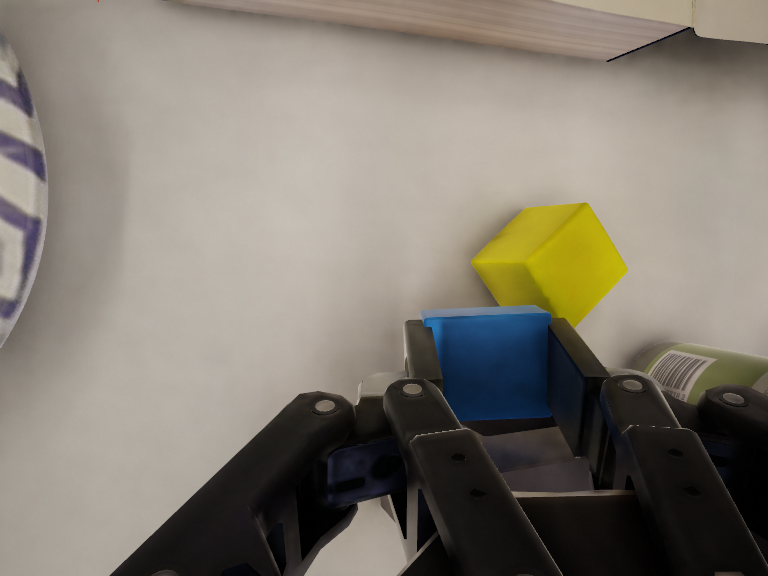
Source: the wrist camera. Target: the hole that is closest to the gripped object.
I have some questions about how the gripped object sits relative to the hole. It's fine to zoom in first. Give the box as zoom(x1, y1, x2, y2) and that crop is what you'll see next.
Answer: zoom(260, 136, 700, 576)
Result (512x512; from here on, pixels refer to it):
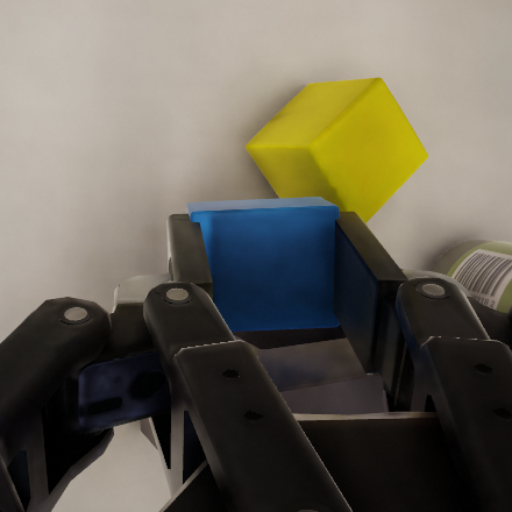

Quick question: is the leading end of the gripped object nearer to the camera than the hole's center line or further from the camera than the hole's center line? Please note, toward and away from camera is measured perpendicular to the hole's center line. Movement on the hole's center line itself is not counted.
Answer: Nearer

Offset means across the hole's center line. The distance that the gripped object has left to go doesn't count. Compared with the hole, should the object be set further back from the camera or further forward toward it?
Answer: Further back

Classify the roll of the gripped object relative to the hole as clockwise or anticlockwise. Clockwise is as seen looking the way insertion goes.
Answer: Clockwise

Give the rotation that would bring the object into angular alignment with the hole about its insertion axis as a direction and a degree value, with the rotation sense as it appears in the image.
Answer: anticlockwise 19.4 deg

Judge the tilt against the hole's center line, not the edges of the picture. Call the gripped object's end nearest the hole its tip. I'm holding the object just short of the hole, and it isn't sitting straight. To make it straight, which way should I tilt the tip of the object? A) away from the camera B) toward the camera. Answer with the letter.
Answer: B

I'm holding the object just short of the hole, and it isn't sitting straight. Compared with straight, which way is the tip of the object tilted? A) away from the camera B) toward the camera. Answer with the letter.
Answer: A

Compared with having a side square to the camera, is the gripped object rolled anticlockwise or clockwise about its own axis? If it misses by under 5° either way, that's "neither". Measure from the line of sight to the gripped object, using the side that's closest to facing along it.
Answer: Anticlockwise
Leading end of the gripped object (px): [261, 320]
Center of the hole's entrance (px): [304, 331]
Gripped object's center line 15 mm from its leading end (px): [260, 261]
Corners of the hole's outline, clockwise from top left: [227, 331], [341, 316], [383, 332], [261, 350]
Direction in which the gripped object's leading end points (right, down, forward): [0.04, 0.99, 0.12]
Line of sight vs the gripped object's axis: 71.5°
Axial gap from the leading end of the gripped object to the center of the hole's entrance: 9.4 mm
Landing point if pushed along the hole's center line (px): [262, 358]
